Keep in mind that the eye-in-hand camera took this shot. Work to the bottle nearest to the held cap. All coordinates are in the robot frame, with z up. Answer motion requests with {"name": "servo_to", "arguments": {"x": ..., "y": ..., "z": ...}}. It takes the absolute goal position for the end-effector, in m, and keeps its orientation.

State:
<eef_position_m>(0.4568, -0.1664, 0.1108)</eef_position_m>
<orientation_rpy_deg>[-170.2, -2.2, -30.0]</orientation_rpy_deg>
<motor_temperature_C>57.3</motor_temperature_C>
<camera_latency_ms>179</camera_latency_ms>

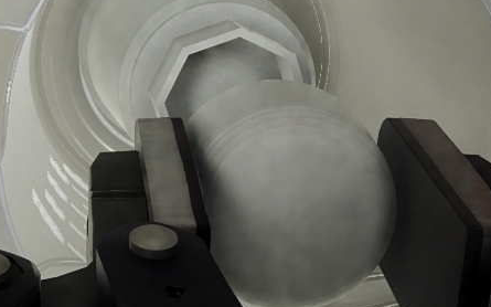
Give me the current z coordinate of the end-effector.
0.1108 m
